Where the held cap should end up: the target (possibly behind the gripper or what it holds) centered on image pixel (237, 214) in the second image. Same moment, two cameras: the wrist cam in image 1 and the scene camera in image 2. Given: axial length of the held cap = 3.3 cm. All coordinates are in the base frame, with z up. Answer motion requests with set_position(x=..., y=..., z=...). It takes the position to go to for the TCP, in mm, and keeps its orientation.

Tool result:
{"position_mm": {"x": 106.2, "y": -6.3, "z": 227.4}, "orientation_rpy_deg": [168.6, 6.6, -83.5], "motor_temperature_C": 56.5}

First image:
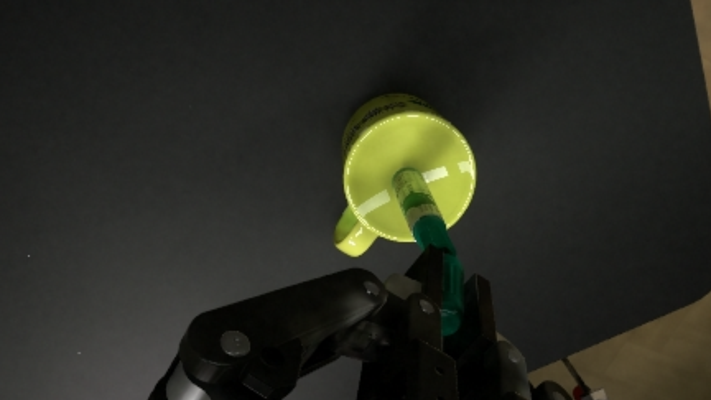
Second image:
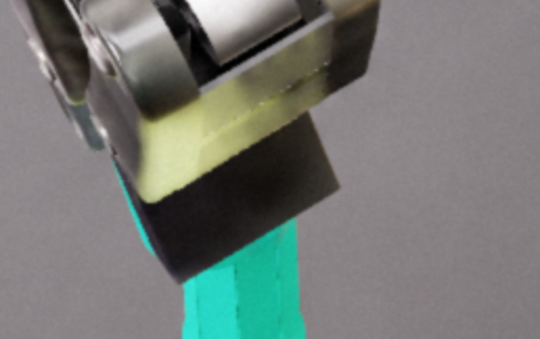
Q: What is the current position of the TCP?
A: {"x": 106.2, "y": -6.3, "z": 227.4}
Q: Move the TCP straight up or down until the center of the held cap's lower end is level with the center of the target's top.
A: set_position(x=106.2, y=-6.3, z=222.5)
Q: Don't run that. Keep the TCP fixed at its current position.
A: set_position(x=106.2, y=-6.3, z=227.4)
